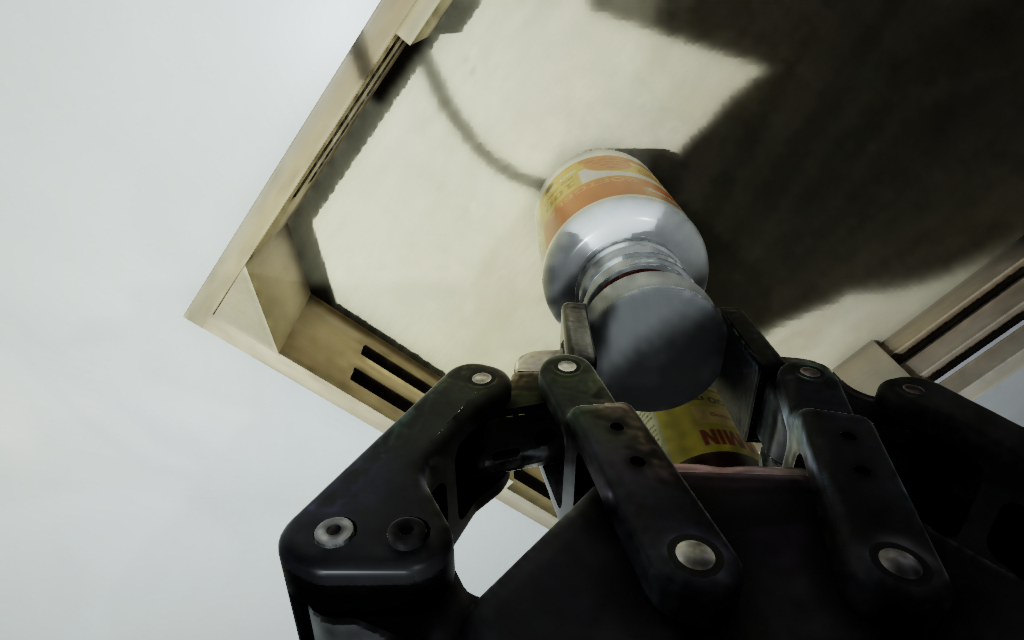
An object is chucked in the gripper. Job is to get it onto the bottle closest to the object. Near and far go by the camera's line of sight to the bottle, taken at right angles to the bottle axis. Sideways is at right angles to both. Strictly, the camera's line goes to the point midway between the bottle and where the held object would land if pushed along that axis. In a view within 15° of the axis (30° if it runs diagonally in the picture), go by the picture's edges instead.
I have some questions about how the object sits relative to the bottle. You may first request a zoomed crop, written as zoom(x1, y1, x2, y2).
zoom(520, 240, 720, 440)
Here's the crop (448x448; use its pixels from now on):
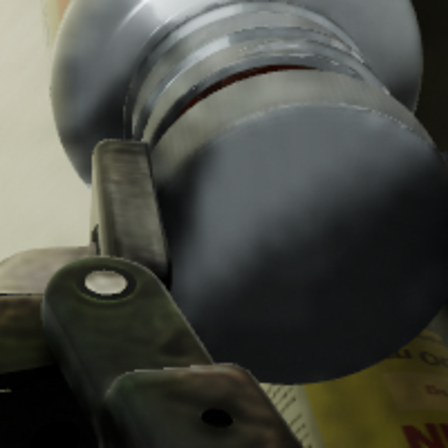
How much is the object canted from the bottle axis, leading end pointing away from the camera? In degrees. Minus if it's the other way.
3
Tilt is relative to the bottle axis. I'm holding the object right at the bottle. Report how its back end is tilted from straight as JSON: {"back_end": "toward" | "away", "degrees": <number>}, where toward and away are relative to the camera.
{"back_end": "toward", "degrees": 3}
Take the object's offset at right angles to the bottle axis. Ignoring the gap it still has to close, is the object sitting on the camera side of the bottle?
No
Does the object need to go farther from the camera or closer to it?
Closer to the camera, by 1.7 mm.
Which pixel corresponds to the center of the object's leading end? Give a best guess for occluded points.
(286, 212)
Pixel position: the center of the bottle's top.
(271, 171)
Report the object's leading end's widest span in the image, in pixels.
315
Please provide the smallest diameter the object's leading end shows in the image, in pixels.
267
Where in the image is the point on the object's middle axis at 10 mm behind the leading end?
(302, 250)
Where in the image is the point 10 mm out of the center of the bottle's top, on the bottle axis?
(286, 208)
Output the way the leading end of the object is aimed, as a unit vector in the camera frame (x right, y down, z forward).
[0.02, -0.44, 0.90]
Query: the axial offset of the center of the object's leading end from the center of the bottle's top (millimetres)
8.3
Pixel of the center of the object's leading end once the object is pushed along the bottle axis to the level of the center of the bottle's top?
(274, 181)
